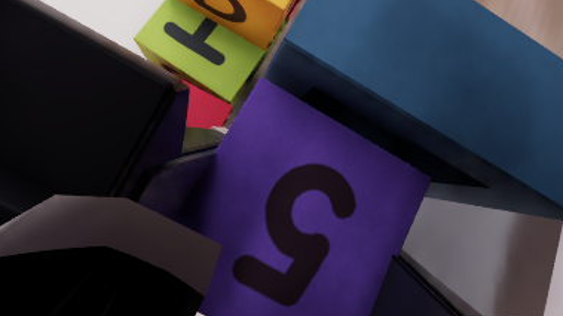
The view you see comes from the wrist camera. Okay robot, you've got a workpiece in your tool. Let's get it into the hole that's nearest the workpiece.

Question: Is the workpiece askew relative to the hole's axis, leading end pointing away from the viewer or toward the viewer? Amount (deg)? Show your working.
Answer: Leading end at [323, 130]
50 mm back along its center line: [239, 287]
If it were straight, that would be at [240, 292]
The difference has a component of 3.7 px away from the viewer
At about 1.0 px/mm, that's 3.7 / 1.0 = 3.7 mm
Its back end leans asin(3.7 / 50) = 4° that way, so its leading end points toward the viewer
=> 4 degrees toward

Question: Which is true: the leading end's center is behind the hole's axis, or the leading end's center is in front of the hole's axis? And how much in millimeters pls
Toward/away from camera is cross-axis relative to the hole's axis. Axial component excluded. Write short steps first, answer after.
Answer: Leading end at [323, 130], hole at [364, 143]
Gap along the axis ≈ 2.3 mm
Pushed straight in, it lands at [326, 123]
Its miss has a component of 0.3 px toward the viewer
Scale that way ≈ 0.74 px/mm
Offset = 0.3 / 0.74 = 0.4 mm
=> 0.4 mm in front

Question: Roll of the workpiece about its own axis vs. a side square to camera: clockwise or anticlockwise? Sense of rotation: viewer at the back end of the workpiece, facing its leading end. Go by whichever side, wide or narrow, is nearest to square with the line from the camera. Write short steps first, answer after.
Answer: Across its leading end, its midline runs from [254, 89] to [389, 169]
Square to the camera, that would run from [254, 92] to [395, 169]
So it's rolled about 12° clockwise
=> clockwise

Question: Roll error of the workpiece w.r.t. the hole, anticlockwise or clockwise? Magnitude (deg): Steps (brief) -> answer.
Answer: Across its leading end, its midline runs from [254, 89] to [389, 169]
Matched to the hole, that would run from [254, 89] to [389, 169]
So it's rolled about 0°
=> 0 degrees

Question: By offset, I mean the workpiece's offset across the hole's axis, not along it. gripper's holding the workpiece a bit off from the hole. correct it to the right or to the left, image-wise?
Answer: to the right

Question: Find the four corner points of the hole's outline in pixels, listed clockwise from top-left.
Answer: [279, 112], [317, 84], [491, 188], [393, 178]

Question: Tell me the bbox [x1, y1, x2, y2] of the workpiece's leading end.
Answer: [249, 75, 433, 178]

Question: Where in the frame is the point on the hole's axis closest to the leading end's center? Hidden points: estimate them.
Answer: [361, 149]

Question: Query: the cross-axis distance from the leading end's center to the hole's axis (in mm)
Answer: 13.1
